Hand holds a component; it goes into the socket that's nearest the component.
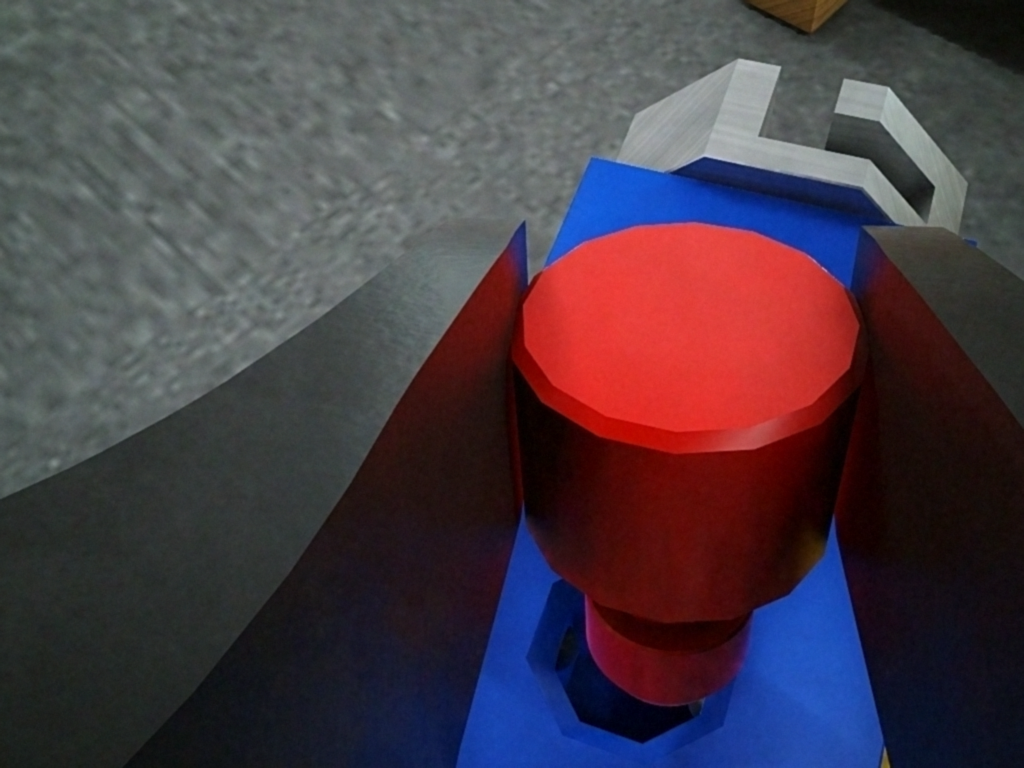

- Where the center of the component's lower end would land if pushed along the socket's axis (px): (662, 673)
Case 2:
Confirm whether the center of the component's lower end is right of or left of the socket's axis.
Right
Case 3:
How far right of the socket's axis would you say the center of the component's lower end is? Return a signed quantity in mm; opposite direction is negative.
3.1
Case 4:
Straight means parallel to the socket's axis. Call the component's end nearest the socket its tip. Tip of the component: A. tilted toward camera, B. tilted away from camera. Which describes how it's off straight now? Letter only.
A
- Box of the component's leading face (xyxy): [599, 599, 732, 713]
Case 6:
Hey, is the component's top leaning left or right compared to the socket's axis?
Left
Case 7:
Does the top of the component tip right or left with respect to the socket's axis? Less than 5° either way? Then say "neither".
neither
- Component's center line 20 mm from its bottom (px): (673, 526)
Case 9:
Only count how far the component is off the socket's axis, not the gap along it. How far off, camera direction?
2.0 mm too close to the camera.
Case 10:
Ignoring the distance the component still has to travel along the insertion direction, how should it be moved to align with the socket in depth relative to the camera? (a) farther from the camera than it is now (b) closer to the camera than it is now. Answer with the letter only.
a
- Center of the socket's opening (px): (635, 651)
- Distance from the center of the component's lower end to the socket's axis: 3.7 mm
